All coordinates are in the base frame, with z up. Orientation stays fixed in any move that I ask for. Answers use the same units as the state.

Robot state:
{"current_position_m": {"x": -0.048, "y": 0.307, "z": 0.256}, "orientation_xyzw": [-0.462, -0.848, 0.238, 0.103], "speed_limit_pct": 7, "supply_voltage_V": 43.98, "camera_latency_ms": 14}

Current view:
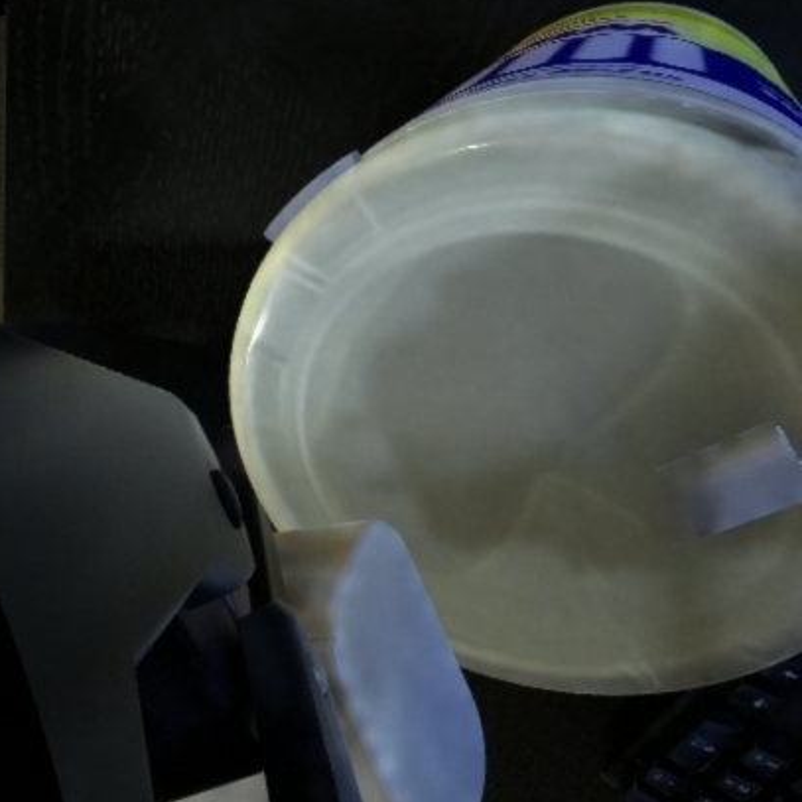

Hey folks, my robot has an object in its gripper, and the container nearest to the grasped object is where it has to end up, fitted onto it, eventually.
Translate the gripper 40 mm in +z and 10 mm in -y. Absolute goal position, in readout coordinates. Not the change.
{"x": -0.048, "y": 0.297, "z": 0.296}
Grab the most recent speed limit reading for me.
7%
